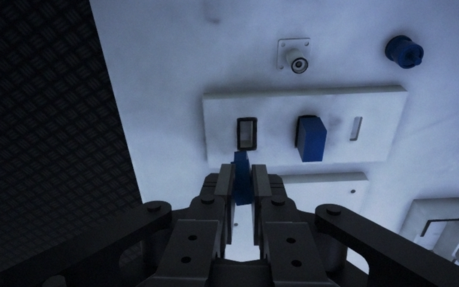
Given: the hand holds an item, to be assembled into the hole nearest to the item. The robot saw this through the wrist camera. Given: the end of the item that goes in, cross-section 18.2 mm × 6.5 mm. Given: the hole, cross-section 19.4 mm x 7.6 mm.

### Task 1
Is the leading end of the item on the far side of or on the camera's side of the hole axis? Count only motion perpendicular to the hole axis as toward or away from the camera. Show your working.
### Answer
Leading end at x=243, y=164, hole at x=246, y=135
Gap along the axis ≈ 24.1 mm
Pushed straight in, it lands at x=240, y=139
Its miss has a component of 3.5 px away from the camera
Scale that way ≈ 1.37 px/mm
Offset = 3.5 / 1.37 = 2.6 mm
So: Far side
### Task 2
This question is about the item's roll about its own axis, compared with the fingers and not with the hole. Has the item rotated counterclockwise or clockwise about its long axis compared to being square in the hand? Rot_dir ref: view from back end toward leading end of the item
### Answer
Counterclockwise
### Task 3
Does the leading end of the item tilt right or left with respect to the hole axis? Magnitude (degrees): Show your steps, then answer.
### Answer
Leading end at x=243, y=164
20 mm back along its center line: x=243, y=189
If it were straight, that would be at x=246, y=189
The difference has a component of 3.0 px left
At about 2.04 px/mm, that's 3.0 / 2.04 = 1.5 mm
Its back end leans asin(1.5 / 20) = 4° that way, so its leading end points right
So: 4 degrees right
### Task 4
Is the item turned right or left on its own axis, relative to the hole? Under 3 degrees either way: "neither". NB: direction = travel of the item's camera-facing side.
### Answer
Left
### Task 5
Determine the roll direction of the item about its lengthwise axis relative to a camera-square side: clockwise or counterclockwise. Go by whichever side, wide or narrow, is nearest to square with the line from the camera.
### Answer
Counterclockwise
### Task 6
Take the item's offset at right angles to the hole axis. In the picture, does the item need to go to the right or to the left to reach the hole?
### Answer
It needs to go to the right.
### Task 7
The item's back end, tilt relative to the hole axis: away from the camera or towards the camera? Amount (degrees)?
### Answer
2 degrees towards
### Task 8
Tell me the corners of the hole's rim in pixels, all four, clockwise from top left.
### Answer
x=239, y=121, x=252, y=120, x=252, y=147, x=240, y=148
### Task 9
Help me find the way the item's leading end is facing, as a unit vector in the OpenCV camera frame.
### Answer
[0.04, -0.56, 0.83]
